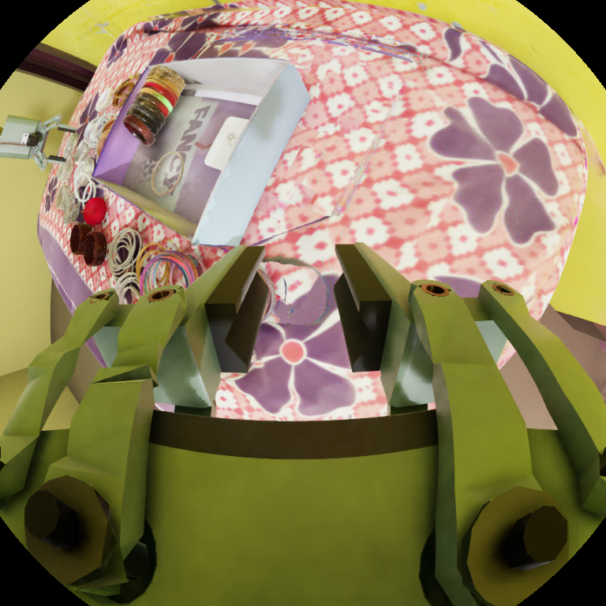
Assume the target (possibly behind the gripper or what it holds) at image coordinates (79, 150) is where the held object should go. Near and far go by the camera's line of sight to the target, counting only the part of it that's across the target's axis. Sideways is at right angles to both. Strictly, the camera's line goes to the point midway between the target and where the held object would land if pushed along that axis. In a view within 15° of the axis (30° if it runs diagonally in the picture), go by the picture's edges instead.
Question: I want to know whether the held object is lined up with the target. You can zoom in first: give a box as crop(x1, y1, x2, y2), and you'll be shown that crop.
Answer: crop(30, 80, 130, 180)
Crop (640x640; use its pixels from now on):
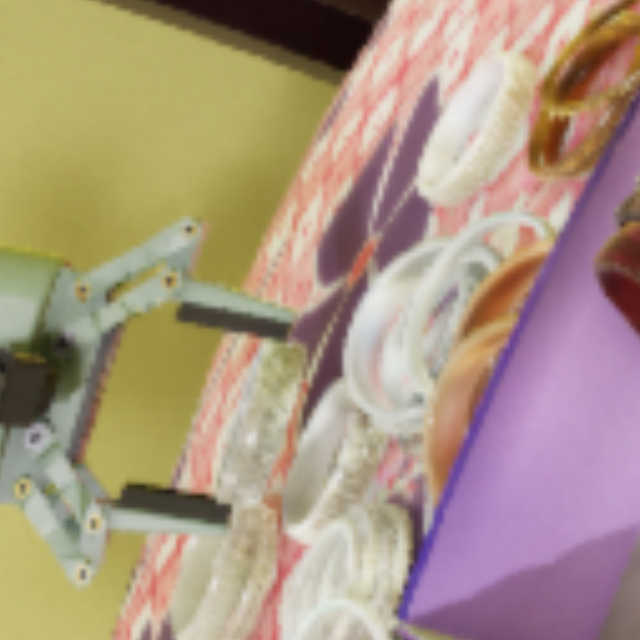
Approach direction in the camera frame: [0.29, -0.13, 0.95]
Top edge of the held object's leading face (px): (307, 345)
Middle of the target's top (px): (316, 454)
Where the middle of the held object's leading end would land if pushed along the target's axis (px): (309, 433)
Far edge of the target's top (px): (294, 449)
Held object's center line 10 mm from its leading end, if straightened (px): (259, 421)
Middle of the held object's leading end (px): (279, 426)

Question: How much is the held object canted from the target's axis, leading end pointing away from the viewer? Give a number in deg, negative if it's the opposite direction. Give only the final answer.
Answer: -12

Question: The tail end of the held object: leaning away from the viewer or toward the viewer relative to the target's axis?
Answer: Away

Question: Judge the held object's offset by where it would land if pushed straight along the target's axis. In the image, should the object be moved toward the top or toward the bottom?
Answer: Bottom

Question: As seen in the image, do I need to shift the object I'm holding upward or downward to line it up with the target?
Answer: downward

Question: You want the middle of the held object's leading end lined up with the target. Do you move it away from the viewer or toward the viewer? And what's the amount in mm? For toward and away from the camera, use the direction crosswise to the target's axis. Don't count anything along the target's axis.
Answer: Hard to tell from this view: probably between 37.0 mm toward and 8.0 mm toward. I'd look again from closer, or from another side.
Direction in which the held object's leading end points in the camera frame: [0.48, -0.09, 0.87]
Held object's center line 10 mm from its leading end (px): (257, 422)
